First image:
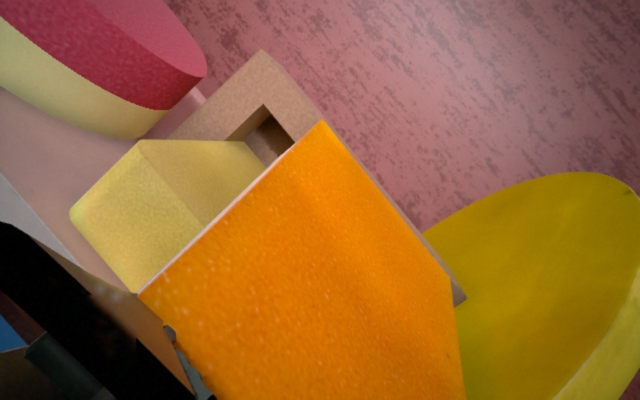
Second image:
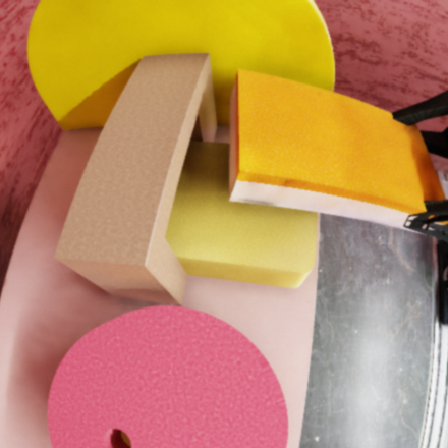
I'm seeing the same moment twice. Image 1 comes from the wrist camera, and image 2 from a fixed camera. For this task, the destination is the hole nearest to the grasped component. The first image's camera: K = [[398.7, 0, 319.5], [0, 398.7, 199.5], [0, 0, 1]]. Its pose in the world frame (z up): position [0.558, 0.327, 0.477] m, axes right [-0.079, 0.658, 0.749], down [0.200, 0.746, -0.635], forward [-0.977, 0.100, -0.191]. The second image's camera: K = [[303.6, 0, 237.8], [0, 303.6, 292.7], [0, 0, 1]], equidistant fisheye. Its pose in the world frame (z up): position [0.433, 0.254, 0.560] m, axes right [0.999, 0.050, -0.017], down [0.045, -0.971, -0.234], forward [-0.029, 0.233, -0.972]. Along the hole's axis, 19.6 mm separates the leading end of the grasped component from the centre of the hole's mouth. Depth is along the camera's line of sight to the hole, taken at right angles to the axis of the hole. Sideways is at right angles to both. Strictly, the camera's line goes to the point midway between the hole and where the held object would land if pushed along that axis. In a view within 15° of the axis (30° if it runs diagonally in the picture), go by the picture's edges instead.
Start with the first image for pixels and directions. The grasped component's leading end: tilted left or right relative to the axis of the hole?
Right

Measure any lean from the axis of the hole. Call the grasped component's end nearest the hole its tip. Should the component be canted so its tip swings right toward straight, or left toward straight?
Left

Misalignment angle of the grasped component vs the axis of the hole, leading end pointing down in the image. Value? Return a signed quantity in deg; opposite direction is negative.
-14

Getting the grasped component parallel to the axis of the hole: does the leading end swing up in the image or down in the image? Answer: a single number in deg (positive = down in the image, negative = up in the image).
14

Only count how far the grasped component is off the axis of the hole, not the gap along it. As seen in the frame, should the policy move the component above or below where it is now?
Above

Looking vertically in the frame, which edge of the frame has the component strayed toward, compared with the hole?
The bottom edge

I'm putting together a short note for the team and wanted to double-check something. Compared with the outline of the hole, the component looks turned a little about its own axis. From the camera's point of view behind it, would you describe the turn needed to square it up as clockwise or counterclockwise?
Counterclockwise

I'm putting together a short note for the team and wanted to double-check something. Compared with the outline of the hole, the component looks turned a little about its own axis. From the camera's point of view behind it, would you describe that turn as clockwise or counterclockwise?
Clockwise
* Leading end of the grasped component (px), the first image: (364, 217)
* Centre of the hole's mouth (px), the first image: (300, 191)
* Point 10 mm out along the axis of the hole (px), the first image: (295, 194)
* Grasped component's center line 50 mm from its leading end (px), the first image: (337, 310)
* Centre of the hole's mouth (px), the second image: (186, 180)
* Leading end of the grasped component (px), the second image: (233, 126)
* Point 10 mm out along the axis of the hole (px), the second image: (207, 181)
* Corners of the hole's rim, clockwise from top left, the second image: (198, 112), (202, 141), (176, 258), (164, 237)
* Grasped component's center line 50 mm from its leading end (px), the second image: (332, 146)
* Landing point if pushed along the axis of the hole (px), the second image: (190, 124)
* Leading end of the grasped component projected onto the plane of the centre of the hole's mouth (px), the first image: (365, 208)
